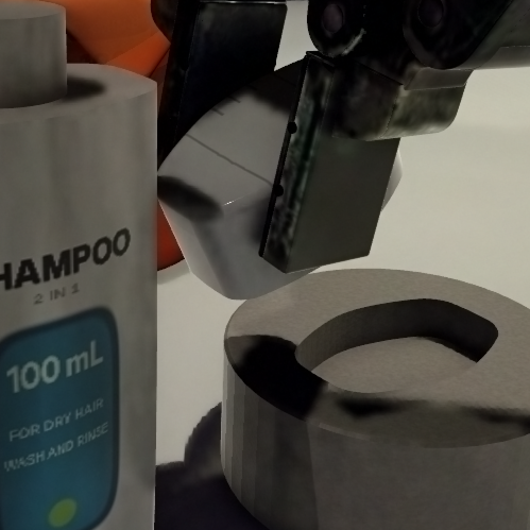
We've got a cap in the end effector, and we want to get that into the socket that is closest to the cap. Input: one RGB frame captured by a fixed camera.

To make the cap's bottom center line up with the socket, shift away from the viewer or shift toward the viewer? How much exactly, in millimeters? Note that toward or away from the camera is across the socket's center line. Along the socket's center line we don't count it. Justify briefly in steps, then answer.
Bottom at (296, 212), socket at (399, 341)
Gap along the axis ≈ 34.0 mm
Pushed straight in, it lands at (288, 365)
Its miss has a component of 34.8 px toward the viewer
Scale that way ≈ 2.35 px/mm
Offset = 34.8 / 2.35 = 14.8 mm
So: Away, 14.8 mm
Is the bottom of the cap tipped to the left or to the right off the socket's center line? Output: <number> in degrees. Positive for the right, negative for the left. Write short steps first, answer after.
Bottom at (296, 212)
20 mm back along its center line: (271, 136)
If it were straight, that would be at (301, 113)
The difference has a component of 26.0 px to the left
At about 5.4 px/mm, that's 26.0 / 5.4 = 4.8 mm
Its back end leans asin(4.8 / 20) = 14° that way, so its bottom points to the right
So: 14
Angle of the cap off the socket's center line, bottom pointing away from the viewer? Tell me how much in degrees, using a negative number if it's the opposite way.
24
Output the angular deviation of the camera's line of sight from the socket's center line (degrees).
62°
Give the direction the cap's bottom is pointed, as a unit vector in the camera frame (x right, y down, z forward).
[0.27, 0.72, 0.64]
